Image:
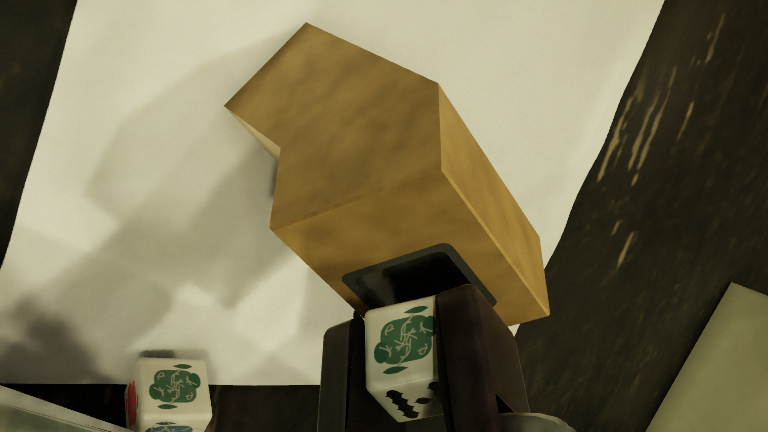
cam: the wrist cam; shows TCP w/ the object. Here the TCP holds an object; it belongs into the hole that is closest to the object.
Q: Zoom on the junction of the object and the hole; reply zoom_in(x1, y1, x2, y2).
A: zoom_in(270, 142, 560, 432)
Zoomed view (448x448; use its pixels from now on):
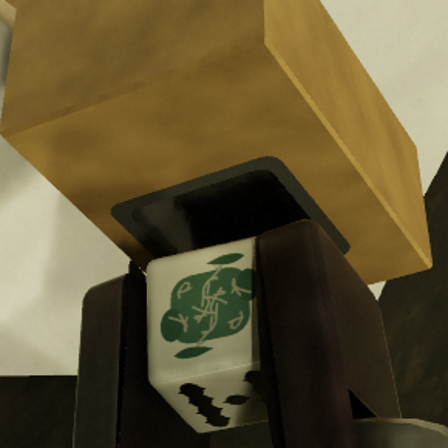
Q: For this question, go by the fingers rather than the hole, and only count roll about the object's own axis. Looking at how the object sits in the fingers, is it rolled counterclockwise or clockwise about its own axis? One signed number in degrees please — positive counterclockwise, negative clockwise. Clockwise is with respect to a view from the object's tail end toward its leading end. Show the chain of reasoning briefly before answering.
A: Across its leading end, its midline runs from [166, 288] to [292, 260]
Square in the fingers, that would run from [171, 293] to [289, 256]
So it's rolled about 9° clockwise
Final answer: -9
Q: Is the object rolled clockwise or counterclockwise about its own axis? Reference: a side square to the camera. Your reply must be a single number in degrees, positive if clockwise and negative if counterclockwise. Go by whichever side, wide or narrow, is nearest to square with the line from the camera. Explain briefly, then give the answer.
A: Across its leading end, its midline runs from [166, 288] to [292, 260]
Square to the camera, that would run from [162, 279] to [295, 270]
So it's rolled about 16° counterclockwise
Final answer: -16
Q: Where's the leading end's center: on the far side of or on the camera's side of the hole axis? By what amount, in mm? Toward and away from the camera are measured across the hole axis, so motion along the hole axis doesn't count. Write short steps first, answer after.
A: Leading end at [228, 275], hole at [232, 230]
Gap along the axis ≈ 8.0 mm
Pushed straight in, it lands at [228, 220]
Its miss has a component of 9.7 px towards the camera
Scale that way ≈ 4.58 px/mm
Offset = 9.7 / 4.58 = 2.1 mm
Final answer: camera's side, 2.1 mm
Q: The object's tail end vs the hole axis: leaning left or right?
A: right
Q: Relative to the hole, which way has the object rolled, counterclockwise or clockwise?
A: clockwise
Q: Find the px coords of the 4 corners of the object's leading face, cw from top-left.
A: [142, 257], [273, 227], [310, 291], [189, 317]
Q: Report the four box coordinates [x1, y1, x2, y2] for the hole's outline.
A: [125, 166, 335, 286]
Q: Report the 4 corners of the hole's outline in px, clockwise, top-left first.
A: [125, 211], [268, 166], [335, 248], [201, 286]
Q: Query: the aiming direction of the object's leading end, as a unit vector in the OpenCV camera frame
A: [-0.04, -0.79, 0.61]
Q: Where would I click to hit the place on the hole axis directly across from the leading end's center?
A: [233, 284]
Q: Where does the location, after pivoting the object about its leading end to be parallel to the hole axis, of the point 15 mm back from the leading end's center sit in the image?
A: [230, 388]
